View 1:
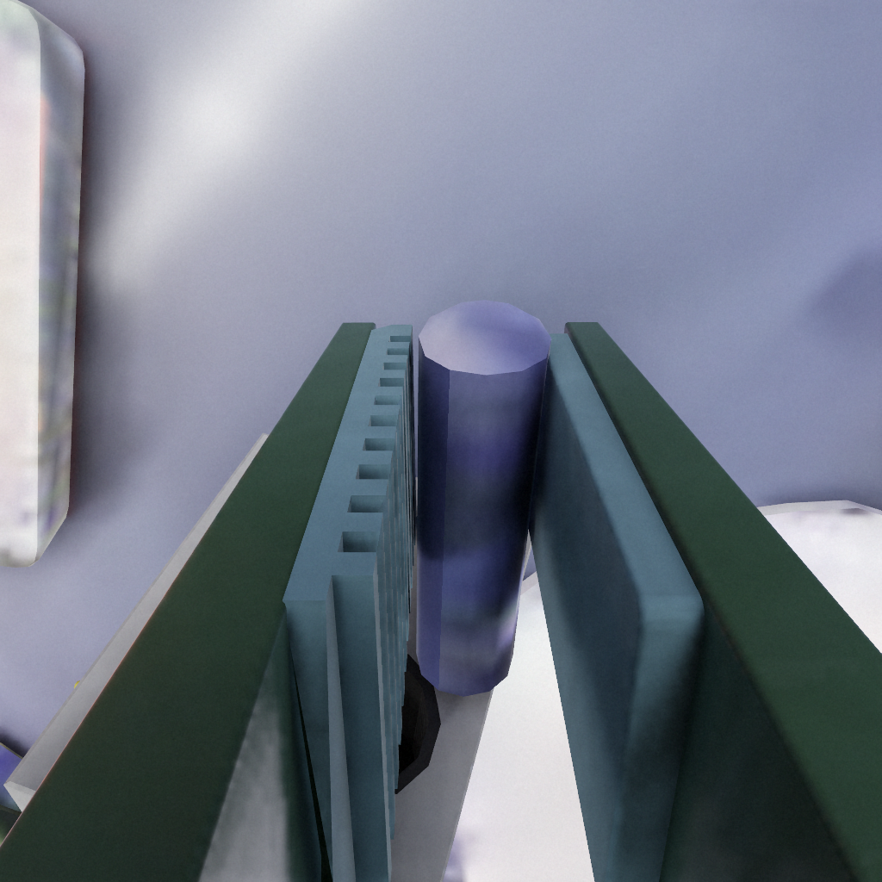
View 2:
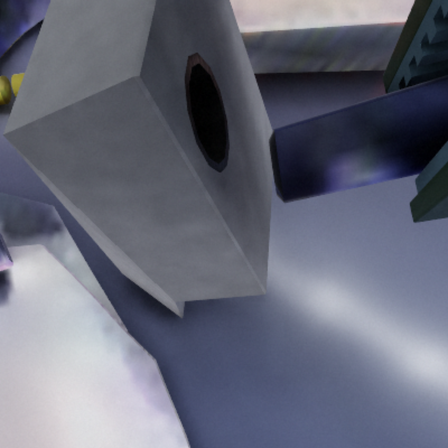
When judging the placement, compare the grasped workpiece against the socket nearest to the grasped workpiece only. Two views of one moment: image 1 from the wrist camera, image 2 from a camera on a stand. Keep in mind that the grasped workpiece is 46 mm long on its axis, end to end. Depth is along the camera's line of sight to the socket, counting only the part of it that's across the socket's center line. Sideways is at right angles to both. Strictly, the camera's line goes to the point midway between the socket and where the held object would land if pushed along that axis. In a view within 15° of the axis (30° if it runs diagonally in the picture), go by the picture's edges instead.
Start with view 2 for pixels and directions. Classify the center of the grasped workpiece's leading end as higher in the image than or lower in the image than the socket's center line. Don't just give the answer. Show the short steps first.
Leading end at (272, 168), socket at (209, 116)
Gap along the axis ≈ 10.5 mm
Pushed straight in, it lands at (215, 182)
Its miss has a component of 66.1 px down in the image
Scale that way ≈ 5.67 px/mm
Offset = 66.1 / 5.67 = 11.7 mm
Answer: Lower

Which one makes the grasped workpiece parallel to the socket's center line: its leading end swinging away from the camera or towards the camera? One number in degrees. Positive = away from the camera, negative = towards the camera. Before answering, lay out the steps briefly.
If it were straight, the grasped workpiece would be seen about 79° from end-on
It's seen about 89° from end-on
Its rear end leans 89 - 79 = 10° away from the camera, so its leading end points towards the camera
Answer: 10

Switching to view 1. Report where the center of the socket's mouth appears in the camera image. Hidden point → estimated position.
(365, 715)

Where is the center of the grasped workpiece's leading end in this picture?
(464, 659)

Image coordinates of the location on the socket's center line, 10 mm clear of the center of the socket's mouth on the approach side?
(368, 676)

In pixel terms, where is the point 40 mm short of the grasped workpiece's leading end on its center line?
(478, 383)

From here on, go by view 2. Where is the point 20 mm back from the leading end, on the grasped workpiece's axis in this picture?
(408, 134)

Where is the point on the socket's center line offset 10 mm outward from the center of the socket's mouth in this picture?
(264, 97)

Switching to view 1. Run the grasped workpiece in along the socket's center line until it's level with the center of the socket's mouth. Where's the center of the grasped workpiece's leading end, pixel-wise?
(454, 700)

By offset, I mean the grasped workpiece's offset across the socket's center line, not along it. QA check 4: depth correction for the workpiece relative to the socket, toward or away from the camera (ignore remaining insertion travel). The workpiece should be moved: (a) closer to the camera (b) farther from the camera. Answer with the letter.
a

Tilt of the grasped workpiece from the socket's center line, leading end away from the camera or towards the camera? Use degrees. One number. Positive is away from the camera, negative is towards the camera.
-8

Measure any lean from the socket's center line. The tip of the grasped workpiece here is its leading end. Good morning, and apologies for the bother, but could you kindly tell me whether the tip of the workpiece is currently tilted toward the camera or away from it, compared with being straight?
Toward
